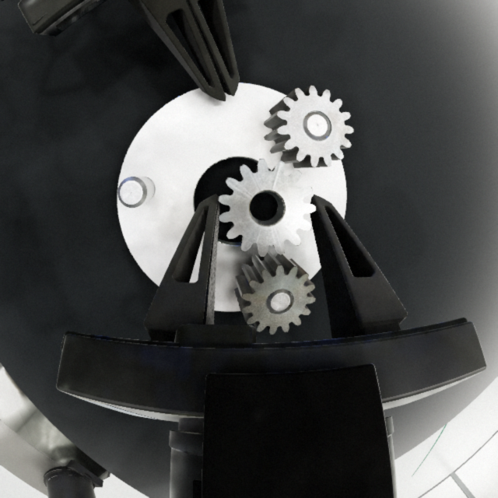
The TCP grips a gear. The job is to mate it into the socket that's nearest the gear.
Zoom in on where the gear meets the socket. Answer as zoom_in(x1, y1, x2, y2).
zoom_in(140, 90, 350, 300)
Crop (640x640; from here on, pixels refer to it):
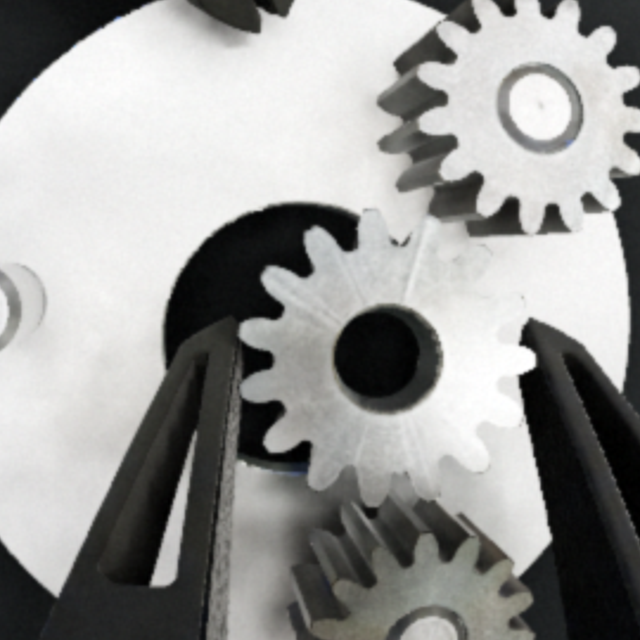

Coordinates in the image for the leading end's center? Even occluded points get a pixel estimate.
(376, 354)

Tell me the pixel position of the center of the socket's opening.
(301, 340)

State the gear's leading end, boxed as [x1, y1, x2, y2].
[254, 232, 497, 475]

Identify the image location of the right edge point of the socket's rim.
(434, 338)

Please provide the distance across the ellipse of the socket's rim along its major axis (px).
273

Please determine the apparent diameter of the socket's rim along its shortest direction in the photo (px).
266

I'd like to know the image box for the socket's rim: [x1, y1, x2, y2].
[164, 202, 433, 471]

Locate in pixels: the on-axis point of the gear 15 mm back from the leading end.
(382, 356)

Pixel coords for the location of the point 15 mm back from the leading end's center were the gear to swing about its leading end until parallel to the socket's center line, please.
(400, 366)

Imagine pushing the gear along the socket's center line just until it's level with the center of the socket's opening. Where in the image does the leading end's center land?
(362, 347)

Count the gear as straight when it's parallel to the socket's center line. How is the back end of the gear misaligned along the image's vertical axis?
Tilted up

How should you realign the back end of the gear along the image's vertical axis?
Tilt it down

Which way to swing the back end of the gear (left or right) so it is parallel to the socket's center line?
right

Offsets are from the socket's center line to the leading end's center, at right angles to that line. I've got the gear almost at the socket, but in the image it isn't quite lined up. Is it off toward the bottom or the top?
bottom

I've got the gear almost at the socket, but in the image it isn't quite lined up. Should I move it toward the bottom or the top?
top
